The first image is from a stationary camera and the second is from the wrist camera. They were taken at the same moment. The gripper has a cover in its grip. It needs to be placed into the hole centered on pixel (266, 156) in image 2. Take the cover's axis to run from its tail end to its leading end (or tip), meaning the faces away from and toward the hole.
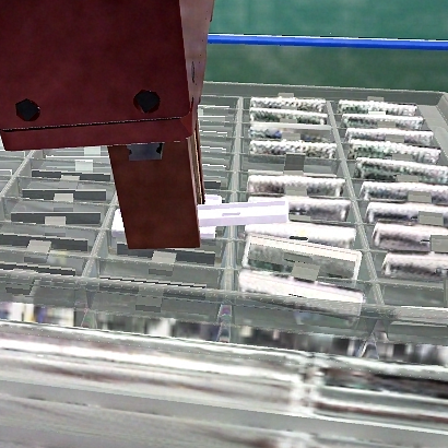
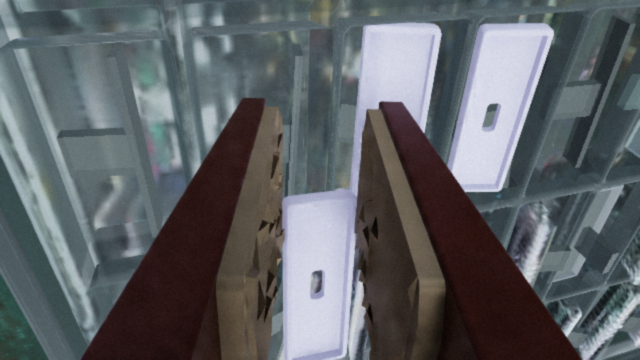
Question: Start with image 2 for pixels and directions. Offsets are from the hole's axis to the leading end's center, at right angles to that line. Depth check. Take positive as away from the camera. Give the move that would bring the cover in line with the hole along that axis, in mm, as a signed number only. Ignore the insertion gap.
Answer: -22

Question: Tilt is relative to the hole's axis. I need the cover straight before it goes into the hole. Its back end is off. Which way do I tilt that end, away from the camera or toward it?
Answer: Away from the camera.

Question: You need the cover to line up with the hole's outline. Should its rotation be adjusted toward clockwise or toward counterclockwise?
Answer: It should be adjusted toward counterclockwise.

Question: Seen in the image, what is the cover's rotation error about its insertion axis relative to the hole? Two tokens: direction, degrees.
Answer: clockwise 3
